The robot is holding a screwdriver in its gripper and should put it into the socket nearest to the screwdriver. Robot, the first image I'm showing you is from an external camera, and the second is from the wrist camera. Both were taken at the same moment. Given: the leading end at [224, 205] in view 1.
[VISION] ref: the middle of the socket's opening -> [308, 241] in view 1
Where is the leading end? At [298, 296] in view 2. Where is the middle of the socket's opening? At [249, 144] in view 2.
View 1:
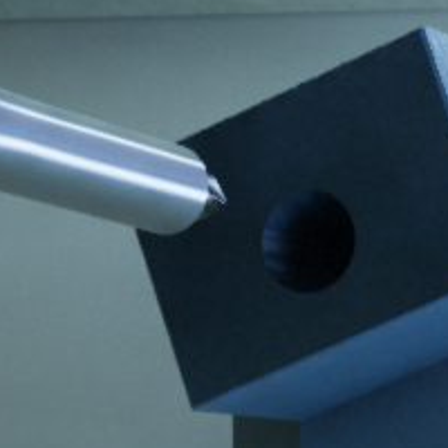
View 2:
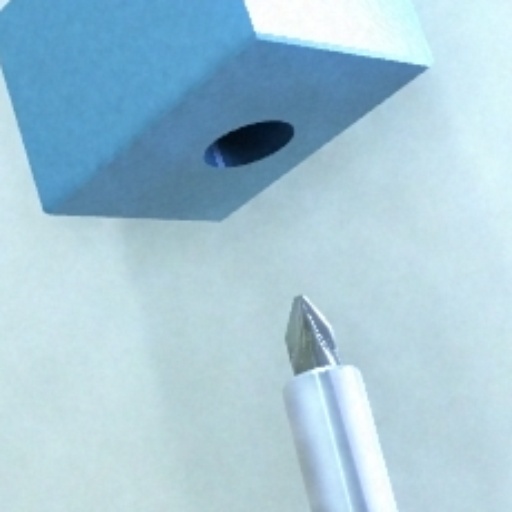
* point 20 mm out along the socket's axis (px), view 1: [229, 225]
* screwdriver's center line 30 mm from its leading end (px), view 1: [77, 162]
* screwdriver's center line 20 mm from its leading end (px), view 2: [337, 448]
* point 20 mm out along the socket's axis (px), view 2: [296, 283]
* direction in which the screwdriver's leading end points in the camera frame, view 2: [-0.22, -0.92, 0.31]
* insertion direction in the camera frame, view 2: [-0.30, -0.91, 0.28]
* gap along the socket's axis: 22.3 mm
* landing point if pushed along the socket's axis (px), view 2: [245, 139]
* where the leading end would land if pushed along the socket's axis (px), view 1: [312, 224]
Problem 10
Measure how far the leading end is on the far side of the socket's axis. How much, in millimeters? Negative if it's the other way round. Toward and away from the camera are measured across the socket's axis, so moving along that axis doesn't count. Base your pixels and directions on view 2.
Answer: -2.1
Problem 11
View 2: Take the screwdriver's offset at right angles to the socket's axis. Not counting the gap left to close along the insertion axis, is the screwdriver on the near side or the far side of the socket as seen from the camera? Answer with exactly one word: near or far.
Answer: near
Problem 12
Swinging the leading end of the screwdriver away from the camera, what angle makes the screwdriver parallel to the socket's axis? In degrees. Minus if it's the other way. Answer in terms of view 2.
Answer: -2
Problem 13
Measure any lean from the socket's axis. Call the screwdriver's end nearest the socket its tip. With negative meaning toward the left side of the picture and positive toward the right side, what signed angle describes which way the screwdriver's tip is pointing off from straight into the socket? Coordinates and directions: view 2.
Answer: +4°
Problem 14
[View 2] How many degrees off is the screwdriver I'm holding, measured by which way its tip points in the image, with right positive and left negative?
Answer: 4°
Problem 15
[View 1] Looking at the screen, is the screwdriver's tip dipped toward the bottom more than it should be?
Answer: Yes
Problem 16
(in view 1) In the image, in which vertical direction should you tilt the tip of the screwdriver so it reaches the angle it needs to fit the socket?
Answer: Up
